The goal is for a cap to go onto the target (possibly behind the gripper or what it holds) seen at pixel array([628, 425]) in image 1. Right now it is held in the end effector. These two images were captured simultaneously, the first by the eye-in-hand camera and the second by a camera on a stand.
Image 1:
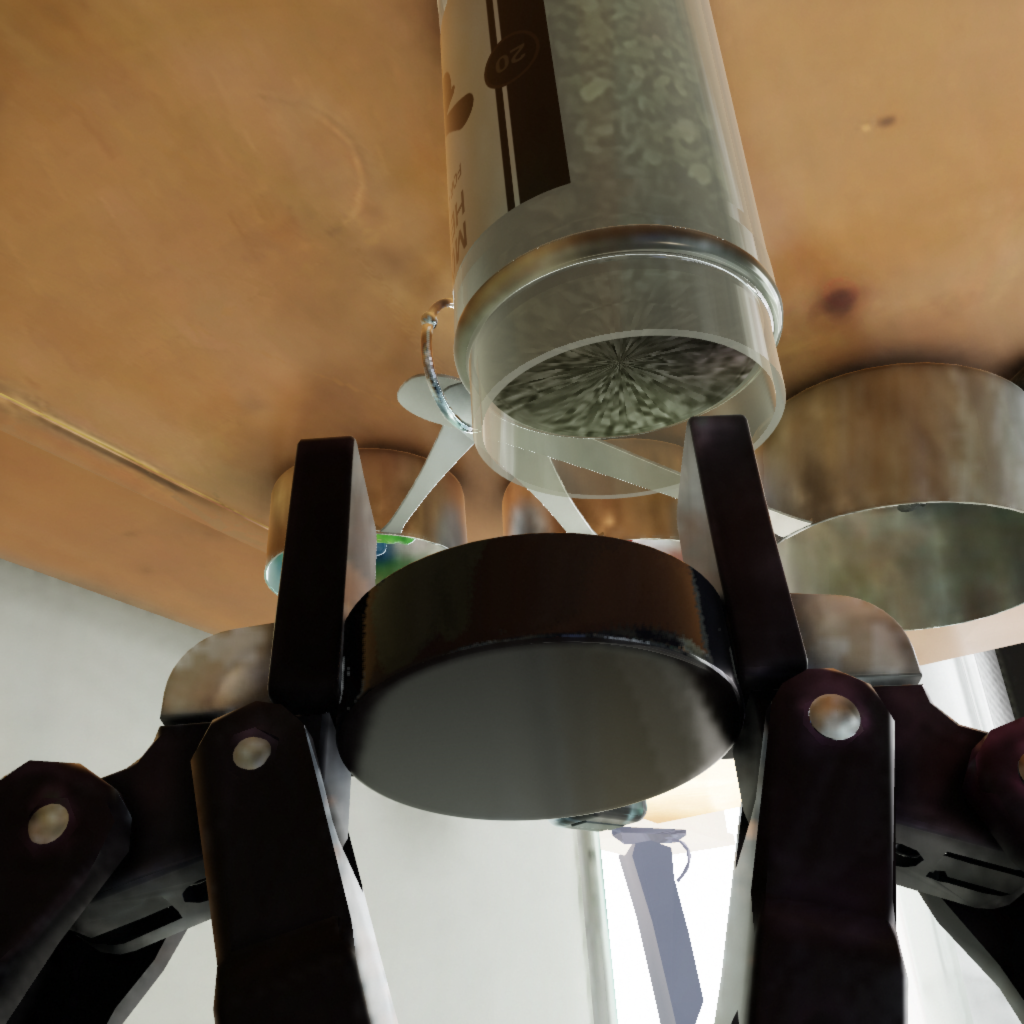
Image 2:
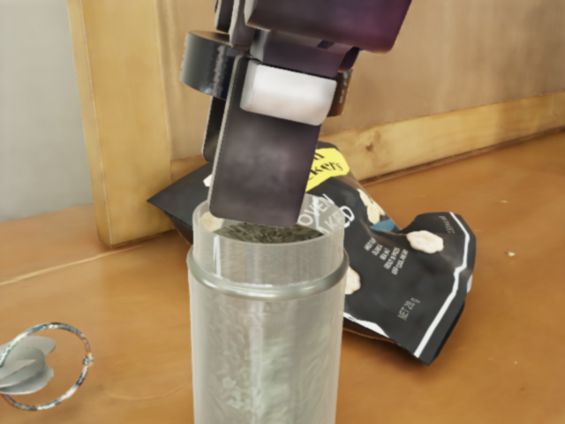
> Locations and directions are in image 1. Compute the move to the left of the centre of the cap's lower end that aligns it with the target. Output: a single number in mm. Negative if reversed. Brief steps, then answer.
Leading end at (533, 646), target at (628, 425)
Gap along the axis ≈ 28.9 mm
Pushed straight on, it lands at (517, 434)
Its miss has a component of 111.5 px to the left
Scale that way ≈ 7.79 px/mm
Offset = 111.5 / 7.79 = 14.3 mm
Answer: -14.3

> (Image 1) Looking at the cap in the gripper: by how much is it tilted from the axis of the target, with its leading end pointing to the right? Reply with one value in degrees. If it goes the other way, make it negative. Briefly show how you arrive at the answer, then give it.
Leading end at (533, 646)
10 mm back along its center line: (540, 724)
If it were straight, that would be at (540, 730)
The difference has a component of 1.6 px to the right
At about 9.0 px/mm, that's 1.6 / 9.0 = 0.2 mm
Its back end leans asin(0.2 / 10) = 1° that way, so its leading end points to the left
Answer: -1

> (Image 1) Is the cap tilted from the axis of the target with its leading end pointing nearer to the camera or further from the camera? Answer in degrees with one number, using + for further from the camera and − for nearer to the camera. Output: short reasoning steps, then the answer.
If it were straight, the cap would be seen about 70° from end-on
It's seen about 60° from end-on
Its back end leans 70 - 60 = 10° nearer to the camera, so its leading end points further from the camera
Answer: 10
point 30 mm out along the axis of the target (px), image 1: (658, 645)
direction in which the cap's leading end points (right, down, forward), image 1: [-0.06, -0.79, 0.61]
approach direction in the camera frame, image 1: [-0.06, -0.89, 0.46]
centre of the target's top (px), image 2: (269, 213)
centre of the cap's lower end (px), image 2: (262, 94)
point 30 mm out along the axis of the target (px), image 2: (271, 100)
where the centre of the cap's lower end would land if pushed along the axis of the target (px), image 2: (260, 195)
